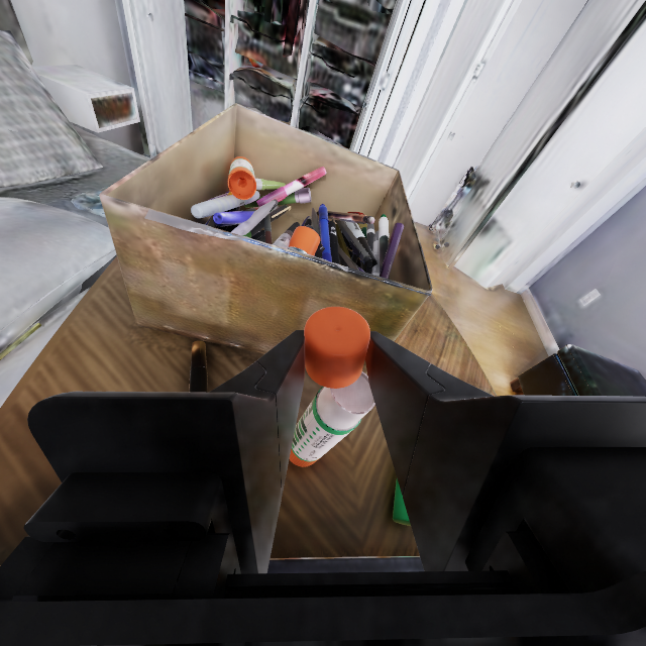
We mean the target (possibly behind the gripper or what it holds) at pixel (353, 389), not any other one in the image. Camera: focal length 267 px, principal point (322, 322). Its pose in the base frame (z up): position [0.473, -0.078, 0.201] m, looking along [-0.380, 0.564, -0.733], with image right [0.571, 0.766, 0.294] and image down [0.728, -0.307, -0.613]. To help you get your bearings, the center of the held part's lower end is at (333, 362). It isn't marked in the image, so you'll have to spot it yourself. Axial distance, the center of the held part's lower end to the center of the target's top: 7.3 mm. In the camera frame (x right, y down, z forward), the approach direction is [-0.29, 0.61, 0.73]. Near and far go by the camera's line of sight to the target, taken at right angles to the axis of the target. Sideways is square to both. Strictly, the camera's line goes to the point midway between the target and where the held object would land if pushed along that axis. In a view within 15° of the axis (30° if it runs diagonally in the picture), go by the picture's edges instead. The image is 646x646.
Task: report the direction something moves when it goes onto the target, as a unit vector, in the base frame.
[0.00, 0.00, -1.00]
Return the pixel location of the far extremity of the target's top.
(364, 372)
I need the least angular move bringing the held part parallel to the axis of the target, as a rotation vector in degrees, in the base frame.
[-11, 11, 0]
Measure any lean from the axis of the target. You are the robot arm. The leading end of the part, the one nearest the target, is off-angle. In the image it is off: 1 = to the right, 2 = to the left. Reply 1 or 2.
1
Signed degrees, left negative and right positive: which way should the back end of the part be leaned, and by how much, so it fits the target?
+14°
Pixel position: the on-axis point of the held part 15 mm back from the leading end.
(336, 341)
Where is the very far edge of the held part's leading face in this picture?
(348, 343)
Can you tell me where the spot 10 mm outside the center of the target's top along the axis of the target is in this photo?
(362, 379)
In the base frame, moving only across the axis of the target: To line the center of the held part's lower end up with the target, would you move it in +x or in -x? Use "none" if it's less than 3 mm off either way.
+x
